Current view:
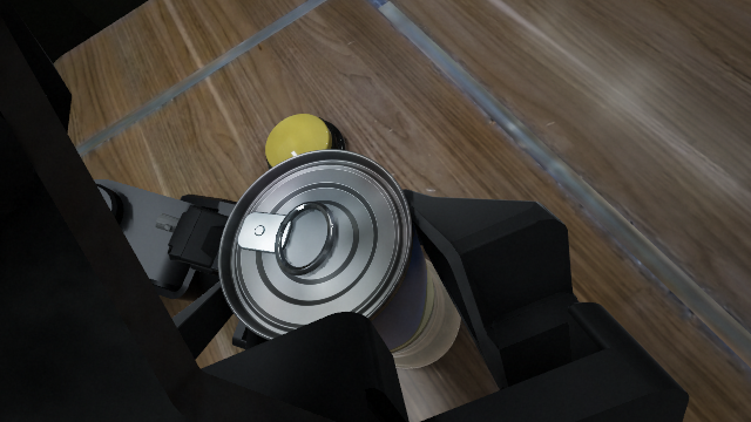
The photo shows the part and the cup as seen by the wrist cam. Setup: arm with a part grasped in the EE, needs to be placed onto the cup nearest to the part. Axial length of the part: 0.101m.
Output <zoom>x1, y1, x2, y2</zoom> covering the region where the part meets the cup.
<zoom>290, 200, 490, 400</zoom>
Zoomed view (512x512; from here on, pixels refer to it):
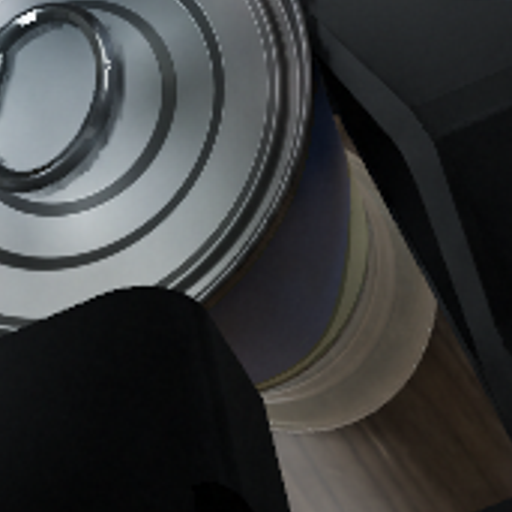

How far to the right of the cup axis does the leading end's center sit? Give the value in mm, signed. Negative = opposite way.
-2.2

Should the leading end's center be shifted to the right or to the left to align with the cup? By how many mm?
right, 2.2 mm

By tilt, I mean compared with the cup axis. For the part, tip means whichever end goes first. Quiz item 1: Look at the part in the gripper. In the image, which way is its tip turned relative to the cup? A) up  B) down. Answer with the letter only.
B

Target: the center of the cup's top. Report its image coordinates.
(243, 253)

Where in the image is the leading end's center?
(228, 242)

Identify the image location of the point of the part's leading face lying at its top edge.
(229, 108)

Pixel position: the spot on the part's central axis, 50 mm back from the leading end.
(166, 189)

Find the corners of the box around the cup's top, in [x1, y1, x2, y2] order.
[123, 129, 370, 388]

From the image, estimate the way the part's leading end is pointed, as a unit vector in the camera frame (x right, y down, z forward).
[0.23, 0.41, 0.88]

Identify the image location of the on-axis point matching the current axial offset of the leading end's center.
(237, 250)

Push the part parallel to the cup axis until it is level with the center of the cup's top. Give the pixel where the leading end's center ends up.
(233, 245)
